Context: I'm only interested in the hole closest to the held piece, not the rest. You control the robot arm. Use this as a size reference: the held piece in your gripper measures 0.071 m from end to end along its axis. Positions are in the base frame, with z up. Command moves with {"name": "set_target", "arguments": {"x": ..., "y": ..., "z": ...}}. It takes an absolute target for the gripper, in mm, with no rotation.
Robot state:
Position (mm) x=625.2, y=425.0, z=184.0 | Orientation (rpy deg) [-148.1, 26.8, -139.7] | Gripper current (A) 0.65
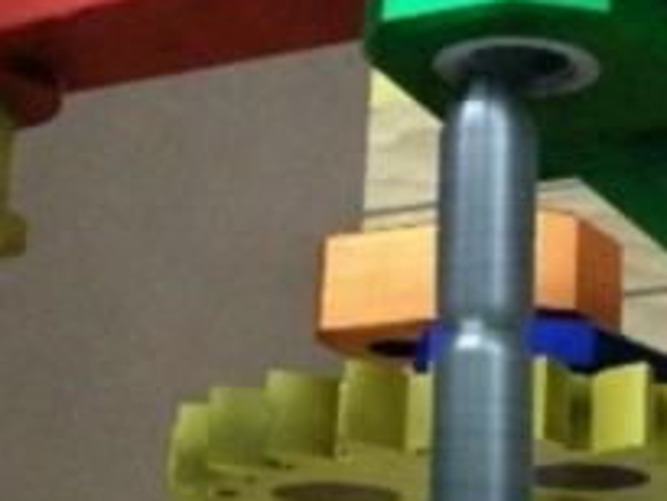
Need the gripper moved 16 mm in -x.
{"name": "set_target", "arguments": {"x": 609.2, "y": 425.0, "z": 184.0}}
